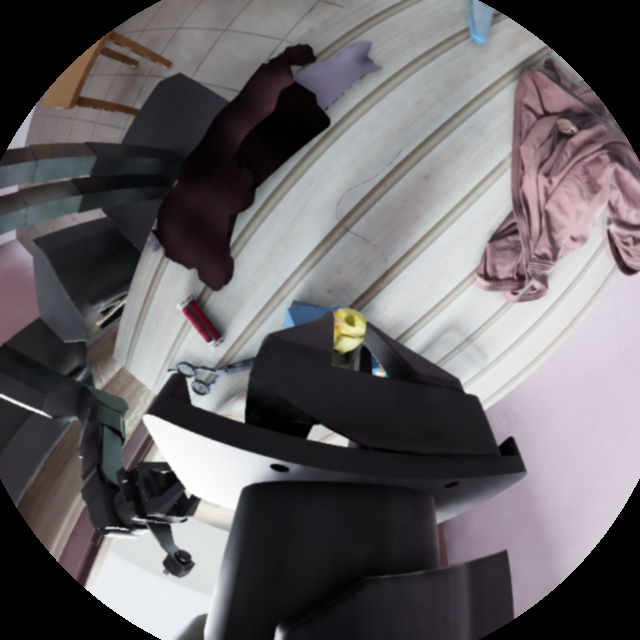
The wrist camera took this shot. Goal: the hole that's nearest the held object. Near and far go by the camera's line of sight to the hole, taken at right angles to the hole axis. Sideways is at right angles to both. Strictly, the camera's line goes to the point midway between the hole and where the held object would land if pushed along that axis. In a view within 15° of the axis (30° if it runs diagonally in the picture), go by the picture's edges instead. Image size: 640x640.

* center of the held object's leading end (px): (337, 345)
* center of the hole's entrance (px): (335, 347)
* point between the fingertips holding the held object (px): (345, 325)
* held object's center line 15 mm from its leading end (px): (346, 330)
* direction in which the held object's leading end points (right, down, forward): [-0.29, 0.66, 0.70]
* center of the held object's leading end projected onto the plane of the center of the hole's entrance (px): (336, 348)
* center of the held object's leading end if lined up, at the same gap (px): (336, 344)
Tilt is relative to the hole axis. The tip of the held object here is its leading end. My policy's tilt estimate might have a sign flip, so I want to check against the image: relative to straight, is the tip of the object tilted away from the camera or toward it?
The tip is tilted away from the camera.
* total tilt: 3°
